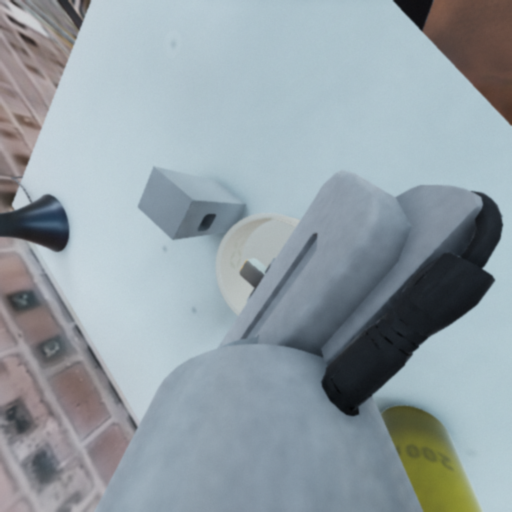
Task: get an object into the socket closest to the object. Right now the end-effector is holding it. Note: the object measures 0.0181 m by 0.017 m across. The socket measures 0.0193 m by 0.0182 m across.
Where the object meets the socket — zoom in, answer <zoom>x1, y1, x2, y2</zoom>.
<zoom>190, 180, 300, 290</zoom>
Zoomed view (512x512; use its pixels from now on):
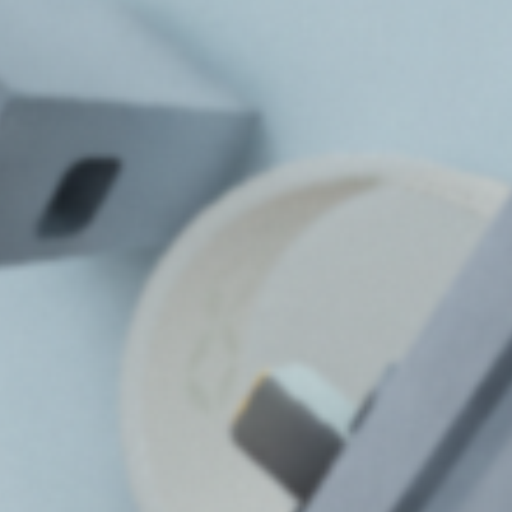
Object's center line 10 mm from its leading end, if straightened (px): (297, 428)
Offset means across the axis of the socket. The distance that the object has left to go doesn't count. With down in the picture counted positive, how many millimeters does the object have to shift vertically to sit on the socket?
-5.8 mm
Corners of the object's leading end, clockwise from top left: (259, 366), (298, 358), (260, 421), (220, 433)
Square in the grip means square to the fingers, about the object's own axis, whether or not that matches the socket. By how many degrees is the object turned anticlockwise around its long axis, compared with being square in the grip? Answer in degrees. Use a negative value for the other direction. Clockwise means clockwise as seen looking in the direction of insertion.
0.0
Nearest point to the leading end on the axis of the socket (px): (268, 362)
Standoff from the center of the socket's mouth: 50.7 mm
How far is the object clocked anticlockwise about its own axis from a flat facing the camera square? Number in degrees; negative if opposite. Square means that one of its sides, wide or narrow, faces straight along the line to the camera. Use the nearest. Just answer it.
26.0
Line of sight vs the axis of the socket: 63.0°
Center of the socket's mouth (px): (79, 198)
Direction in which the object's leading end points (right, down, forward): [-0.73, -0.60, 0.34]
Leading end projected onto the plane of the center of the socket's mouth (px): (82, 239)
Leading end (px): (259, 395)
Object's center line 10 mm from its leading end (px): (296, 426)
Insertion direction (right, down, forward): [-0.74, -0.64, 0.21]
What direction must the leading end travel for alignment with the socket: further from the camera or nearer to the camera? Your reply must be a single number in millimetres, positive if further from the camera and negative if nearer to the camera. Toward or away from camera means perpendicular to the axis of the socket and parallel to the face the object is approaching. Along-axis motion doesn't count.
-13.1
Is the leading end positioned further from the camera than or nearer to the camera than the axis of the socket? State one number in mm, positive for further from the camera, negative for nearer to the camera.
13.1
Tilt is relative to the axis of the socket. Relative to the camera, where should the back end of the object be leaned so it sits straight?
Away from the camera
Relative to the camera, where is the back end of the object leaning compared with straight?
Toward the camera
